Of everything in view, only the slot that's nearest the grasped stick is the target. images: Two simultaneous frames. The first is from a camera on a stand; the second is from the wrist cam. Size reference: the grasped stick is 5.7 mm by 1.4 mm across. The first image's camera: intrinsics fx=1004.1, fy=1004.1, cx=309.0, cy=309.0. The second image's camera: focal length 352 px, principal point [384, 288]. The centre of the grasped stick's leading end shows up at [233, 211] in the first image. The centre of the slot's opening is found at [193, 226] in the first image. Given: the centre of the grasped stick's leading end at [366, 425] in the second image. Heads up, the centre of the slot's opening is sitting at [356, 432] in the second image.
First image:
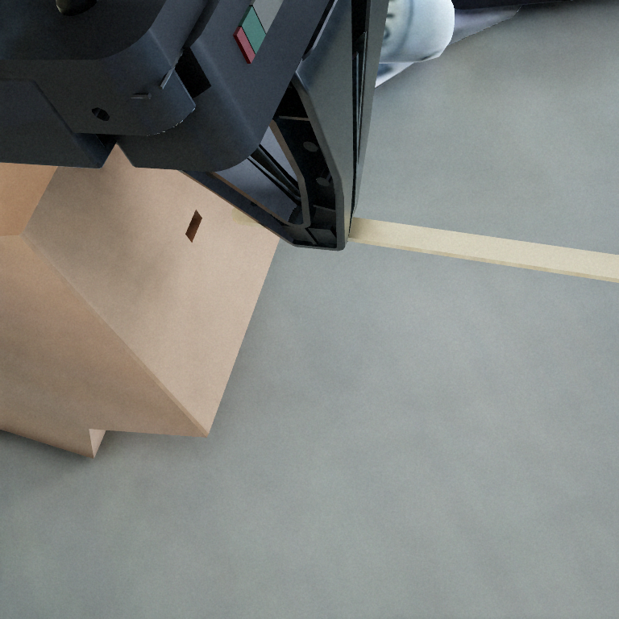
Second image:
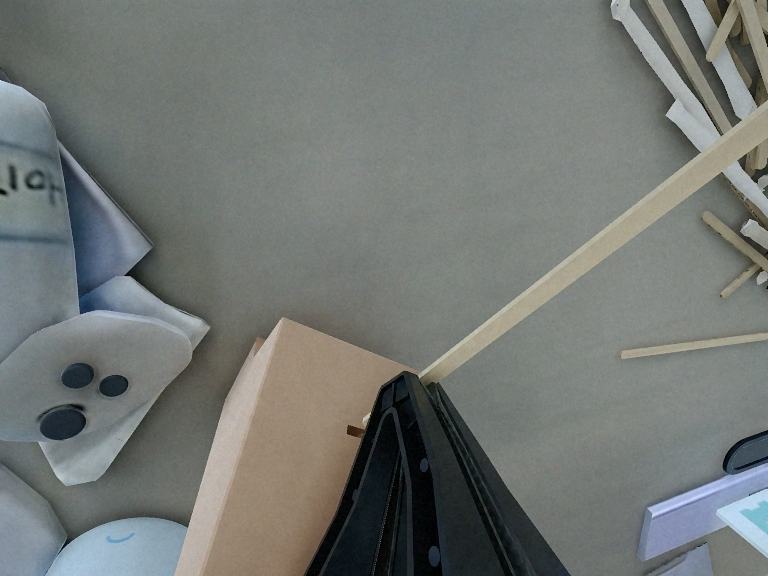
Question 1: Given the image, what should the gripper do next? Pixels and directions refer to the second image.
Swing the grasped stick's back end 4 degrees toward the bottom of the picture and 10 degrees nearer to the camera, pivoting on its leading end. Shift the grasped stick 3 mm further from the camera. Then slide it straight in.
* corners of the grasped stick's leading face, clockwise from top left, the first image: [236, 201], [237, 205], [229, 221], [228, 217]
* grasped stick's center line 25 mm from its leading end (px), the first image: [330, 226]
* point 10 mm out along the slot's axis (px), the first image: [229, 224]
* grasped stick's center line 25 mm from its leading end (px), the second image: [416, 387]
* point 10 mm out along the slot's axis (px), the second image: [371, 423]
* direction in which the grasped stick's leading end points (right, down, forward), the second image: [-0.61, 0.63, 0.47]
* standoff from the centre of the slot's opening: 11 mm
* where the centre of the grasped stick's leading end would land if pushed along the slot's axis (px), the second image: [350, 435]
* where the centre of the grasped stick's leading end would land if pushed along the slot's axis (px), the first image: [193, 213]
